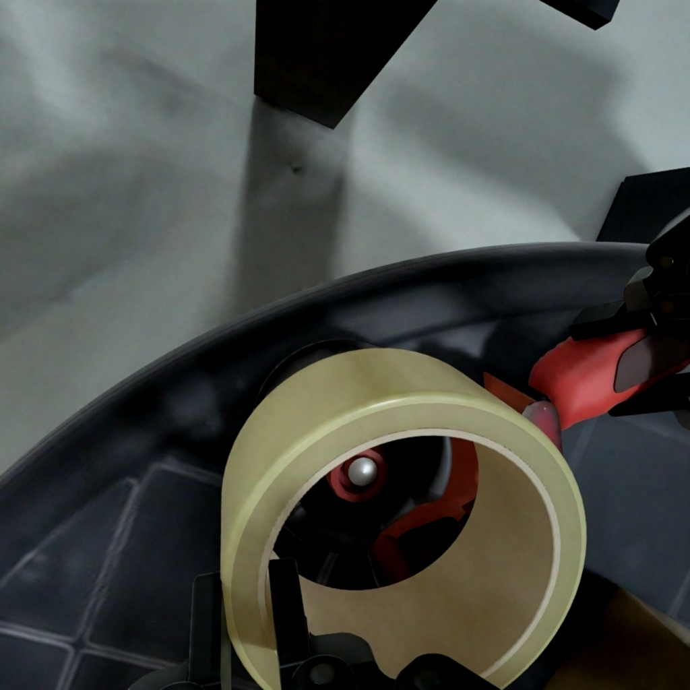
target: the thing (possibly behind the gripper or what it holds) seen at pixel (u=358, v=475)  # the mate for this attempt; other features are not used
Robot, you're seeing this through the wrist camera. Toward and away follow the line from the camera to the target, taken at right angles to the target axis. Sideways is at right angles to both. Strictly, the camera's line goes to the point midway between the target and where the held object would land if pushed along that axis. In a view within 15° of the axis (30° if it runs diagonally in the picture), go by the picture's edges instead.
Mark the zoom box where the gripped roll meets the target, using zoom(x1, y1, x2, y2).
zoom(150, 270, 570, 690)
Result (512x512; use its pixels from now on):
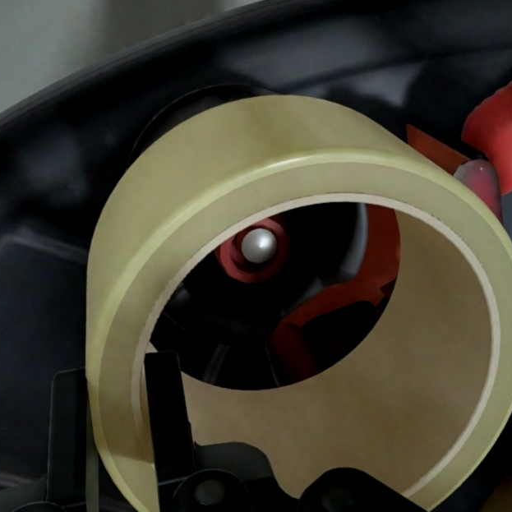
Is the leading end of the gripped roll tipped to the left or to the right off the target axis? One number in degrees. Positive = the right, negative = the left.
-1
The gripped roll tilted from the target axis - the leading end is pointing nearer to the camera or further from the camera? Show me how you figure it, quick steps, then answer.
If it were straight, the gripped roll would be seen about 27° from end-on
It's seen about 30° from end-on
Its rear end leans 30 - 27 = 3° further from the camera, so its leading end points nearer to the camera
Answer: nearer
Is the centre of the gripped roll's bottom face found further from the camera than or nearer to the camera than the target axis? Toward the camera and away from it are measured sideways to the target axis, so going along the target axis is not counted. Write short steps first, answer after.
Leading end at (269, 266), target at (254, 250)
Gap along the axis ≈ 22.9 mm
Pushed straight on, it lands at (254, 235)
Its miss has a component of 13.7 px nearer to the camera
Scale that way ≈ 3.02 px/mm
Offset = 13.7 / 3.02 = 4.5 mm
Answer: nearer
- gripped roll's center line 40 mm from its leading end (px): (312, 349)
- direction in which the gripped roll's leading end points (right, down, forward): [-0.19, -0.23, 0.95]
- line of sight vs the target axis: 25°
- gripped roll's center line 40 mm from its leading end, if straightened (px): (306, 343)
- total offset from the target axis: 4.9 mm
